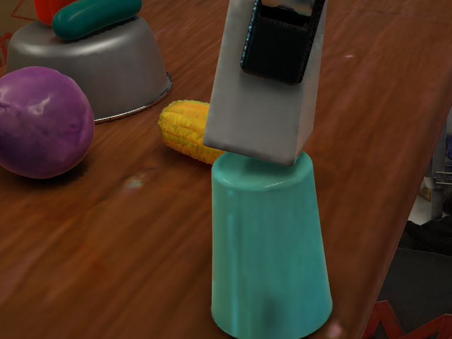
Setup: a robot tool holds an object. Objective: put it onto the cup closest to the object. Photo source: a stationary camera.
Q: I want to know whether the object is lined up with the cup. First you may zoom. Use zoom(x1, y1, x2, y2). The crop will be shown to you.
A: zoom(150, 60, 320, 230)
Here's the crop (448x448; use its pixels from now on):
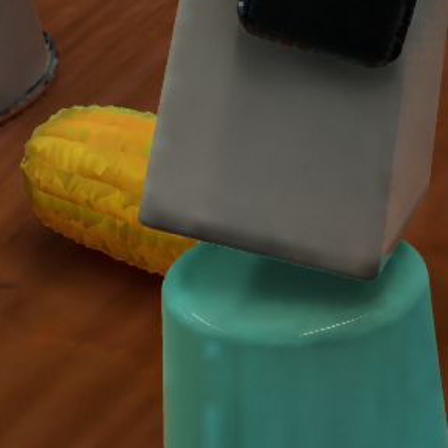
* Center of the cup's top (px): (293, 269)
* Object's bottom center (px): (286, 211)
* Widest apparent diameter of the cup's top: 261 px
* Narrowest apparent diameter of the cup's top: 116 px
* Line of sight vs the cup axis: 64°
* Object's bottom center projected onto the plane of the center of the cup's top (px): (289, 252)
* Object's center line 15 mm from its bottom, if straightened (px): (279, 115)

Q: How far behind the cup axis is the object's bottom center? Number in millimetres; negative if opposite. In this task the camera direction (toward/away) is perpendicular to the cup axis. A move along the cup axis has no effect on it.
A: 6

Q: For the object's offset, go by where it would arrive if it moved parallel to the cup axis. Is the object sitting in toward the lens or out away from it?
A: out

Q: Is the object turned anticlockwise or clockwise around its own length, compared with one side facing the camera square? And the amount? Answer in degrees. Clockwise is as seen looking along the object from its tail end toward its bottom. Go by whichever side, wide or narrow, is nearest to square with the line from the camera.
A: 12° clockwise

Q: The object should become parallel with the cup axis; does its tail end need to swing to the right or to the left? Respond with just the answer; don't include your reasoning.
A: Left

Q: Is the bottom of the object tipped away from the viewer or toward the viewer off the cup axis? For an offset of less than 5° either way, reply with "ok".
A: ok
